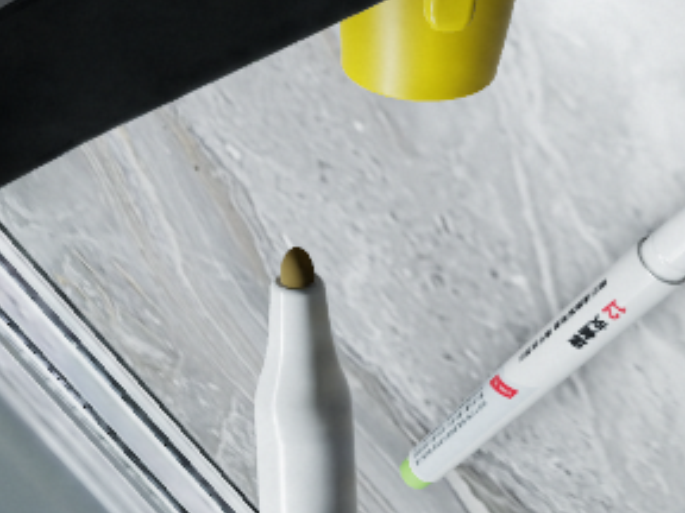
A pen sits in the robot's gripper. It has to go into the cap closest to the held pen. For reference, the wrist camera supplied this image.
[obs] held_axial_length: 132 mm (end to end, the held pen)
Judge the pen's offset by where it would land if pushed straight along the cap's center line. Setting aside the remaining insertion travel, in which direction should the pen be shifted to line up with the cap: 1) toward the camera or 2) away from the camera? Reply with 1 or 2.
2
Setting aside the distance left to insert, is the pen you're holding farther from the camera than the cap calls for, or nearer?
Nearer
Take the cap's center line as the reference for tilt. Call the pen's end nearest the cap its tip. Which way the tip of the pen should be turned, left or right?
It should be turned to the right.
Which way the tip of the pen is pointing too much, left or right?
It points too much to the left.
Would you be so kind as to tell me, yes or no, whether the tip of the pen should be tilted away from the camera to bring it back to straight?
No
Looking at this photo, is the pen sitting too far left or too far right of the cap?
It's sitting too far left.
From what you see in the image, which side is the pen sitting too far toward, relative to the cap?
The left
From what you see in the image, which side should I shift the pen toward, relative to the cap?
The right
